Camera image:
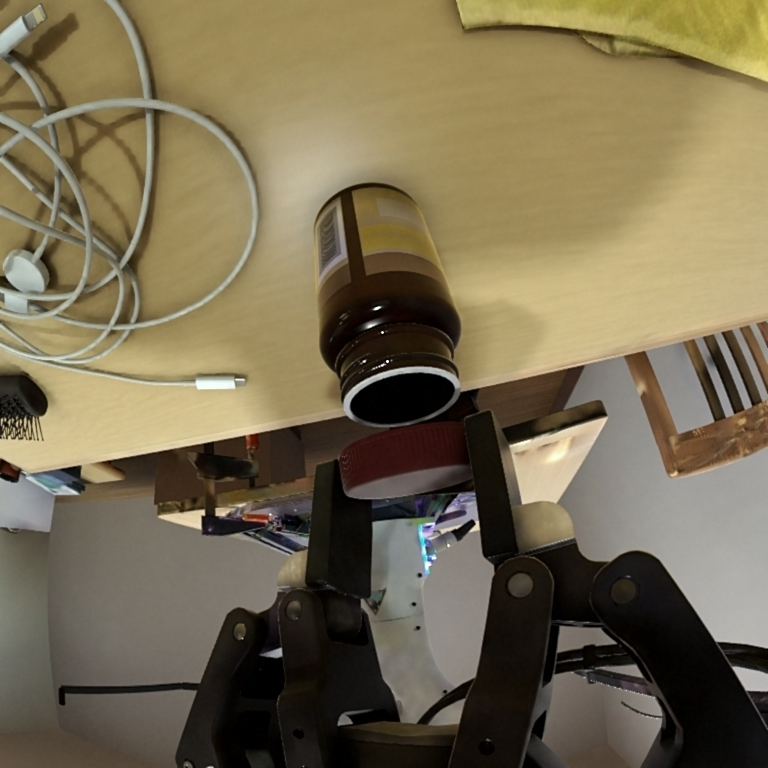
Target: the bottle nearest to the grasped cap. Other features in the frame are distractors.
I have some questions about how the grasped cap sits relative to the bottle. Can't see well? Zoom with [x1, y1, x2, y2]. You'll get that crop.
[300, 340, 510, 550]
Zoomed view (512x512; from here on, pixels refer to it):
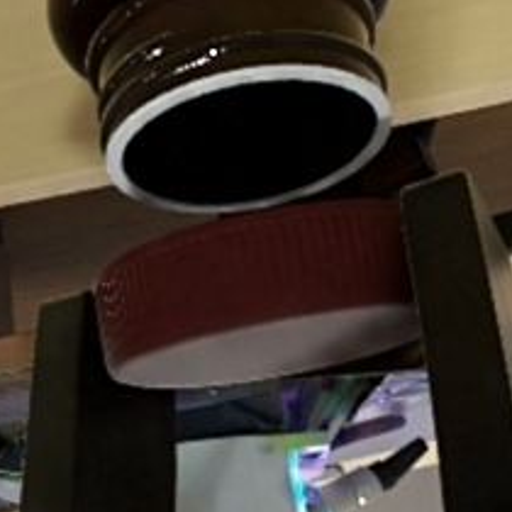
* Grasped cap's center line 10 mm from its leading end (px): (284, 345)
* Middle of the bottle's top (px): (251, 150)
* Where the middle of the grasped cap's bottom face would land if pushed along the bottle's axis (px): (249, 159)
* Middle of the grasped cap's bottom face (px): (268, 262)
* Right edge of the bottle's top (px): (394, 122)
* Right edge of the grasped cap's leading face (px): (439, 227)

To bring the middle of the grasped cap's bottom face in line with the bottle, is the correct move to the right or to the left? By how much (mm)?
0 mm
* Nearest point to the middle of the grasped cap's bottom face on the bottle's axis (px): (271, 255)
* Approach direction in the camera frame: [-0.14, -0.85, 0.50]
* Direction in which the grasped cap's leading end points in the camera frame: [-0.16, -0.90, 0.42]

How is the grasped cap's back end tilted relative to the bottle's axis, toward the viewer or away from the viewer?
Away

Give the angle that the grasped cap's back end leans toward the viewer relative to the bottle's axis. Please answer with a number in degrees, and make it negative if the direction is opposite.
-6
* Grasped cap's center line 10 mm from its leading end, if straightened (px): (283, 343)
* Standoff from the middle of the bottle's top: 14 mm

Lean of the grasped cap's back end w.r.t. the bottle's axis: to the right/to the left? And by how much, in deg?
0°

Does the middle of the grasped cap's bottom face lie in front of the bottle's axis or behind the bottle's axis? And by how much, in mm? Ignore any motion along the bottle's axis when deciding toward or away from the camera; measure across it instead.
2 mm behind
